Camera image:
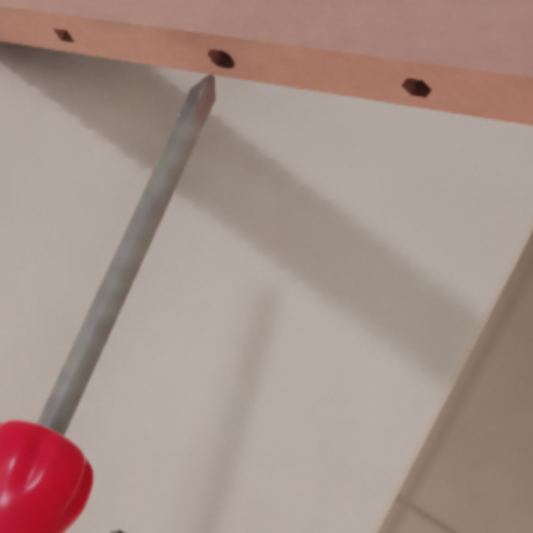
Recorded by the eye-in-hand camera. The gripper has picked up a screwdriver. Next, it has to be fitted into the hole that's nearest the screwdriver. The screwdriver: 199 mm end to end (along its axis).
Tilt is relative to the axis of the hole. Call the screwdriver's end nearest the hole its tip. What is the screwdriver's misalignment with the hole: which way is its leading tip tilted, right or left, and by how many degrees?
Left, 3 degrees
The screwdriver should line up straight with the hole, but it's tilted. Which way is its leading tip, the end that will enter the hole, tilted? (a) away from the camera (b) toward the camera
a
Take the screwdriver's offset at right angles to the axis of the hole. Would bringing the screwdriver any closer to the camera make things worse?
Yes
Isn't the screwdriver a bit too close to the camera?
Yes
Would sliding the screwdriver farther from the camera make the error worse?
No
